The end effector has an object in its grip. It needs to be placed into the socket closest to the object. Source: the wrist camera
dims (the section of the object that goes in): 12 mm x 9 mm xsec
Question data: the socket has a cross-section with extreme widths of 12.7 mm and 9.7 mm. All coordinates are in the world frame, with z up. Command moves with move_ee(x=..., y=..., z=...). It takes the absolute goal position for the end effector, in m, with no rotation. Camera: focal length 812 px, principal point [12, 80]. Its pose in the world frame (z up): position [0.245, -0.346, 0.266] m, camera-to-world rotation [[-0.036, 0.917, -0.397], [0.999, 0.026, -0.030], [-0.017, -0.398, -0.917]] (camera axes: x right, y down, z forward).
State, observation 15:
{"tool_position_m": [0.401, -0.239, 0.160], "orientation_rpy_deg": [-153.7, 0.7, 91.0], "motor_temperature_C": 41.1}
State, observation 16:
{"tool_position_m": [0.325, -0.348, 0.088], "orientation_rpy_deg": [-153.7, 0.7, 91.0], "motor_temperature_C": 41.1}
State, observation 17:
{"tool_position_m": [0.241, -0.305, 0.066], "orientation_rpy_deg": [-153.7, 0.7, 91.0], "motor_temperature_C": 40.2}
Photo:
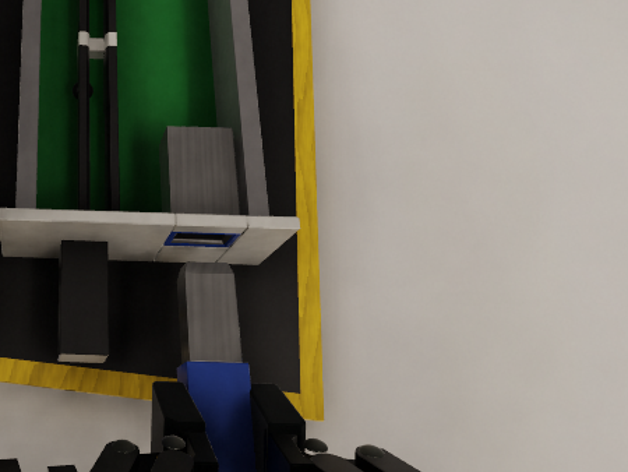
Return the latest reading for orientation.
[-153.7, 0.7, 91.0]
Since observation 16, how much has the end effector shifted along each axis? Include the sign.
[-0.084, 0.043, -0.022]
